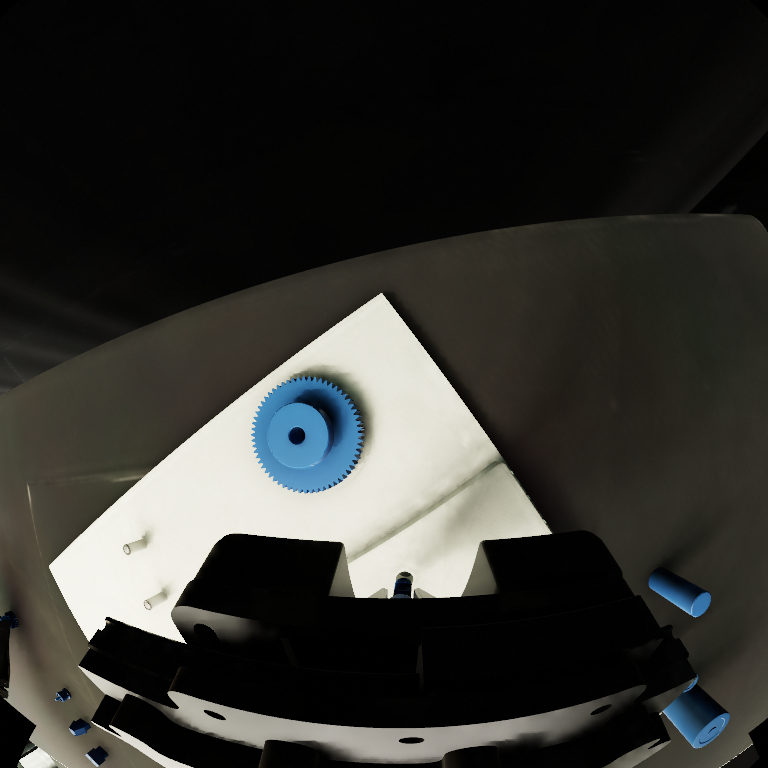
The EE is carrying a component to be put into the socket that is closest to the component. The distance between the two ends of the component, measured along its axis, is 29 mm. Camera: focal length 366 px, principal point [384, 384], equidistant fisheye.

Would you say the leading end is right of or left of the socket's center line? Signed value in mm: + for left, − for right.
0.3

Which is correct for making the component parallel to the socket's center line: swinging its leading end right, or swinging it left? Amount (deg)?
Right, 1 deg

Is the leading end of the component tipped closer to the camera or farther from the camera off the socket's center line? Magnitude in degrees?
Closer, 4 deg

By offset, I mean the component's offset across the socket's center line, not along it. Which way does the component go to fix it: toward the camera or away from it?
Away from the camera, 2.3 mm.

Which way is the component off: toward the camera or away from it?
Toward the camera, 2.3 mm.
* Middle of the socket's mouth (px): [404, 579]
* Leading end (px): [403, 584]
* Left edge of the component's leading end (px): [394, 583]
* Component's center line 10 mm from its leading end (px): [402, 594]
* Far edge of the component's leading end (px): [402, 591]
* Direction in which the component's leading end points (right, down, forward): [0.10, 0.05, 0.99]
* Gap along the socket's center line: 12.1 mm
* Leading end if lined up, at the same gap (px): [403, 588]
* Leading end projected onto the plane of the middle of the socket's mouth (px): [404, 575]
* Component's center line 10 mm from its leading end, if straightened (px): [402, 592]
